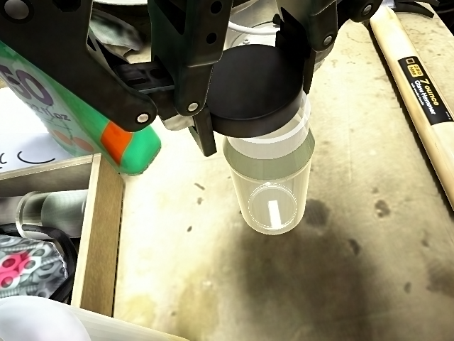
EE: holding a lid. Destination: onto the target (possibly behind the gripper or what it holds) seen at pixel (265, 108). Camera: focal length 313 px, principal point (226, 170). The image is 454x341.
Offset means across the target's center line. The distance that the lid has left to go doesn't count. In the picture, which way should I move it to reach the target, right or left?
right
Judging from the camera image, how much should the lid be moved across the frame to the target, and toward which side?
7.2 mm toward the right
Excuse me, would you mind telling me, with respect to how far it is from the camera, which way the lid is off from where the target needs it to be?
Too far from the camera
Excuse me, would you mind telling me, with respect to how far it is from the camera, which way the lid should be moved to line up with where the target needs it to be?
Nearer the camera
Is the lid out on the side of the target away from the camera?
Yes
